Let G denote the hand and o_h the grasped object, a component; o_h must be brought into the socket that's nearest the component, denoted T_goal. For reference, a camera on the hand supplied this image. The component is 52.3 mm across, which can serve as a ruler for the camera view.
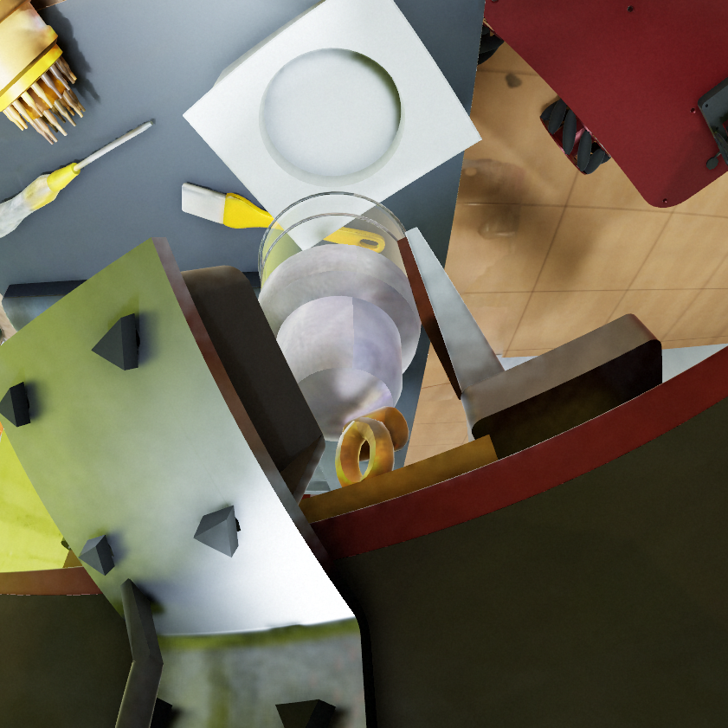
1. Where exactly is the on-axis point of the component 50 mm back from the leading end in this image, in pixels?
(338, 358)
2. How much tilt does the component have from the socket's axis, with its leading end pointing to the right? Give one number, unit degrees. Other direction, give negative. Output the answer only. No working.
-1
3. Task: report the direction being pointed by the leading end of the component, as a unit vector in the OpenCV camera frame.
[-0.08, -0.53, 0.85]
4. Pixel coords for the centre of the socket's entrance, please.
(331, 119)
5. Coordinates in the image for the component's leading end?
(335, 264)
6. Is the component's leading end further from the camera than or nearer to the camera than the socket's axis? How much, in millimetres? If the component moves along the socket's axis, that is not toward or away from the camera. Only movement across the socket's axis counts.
further, 41 mm
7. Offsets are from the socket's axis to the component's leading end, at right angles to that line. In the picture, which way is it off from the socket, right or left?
right
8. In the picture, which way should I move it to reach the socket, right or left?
left
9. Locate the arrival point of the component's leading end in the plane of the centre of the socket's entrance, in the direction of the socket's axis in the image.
(336, 220)
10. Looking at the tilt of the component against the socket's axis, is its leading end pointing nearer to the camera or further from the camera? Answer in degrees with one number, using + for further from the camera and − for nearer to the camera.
+4
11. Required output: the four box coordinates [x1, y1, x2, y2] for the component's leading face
[258, 190, 412, 328]
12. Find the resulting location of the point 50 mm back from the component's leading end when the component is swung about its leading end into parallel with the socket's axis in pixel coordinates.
(334, 369)
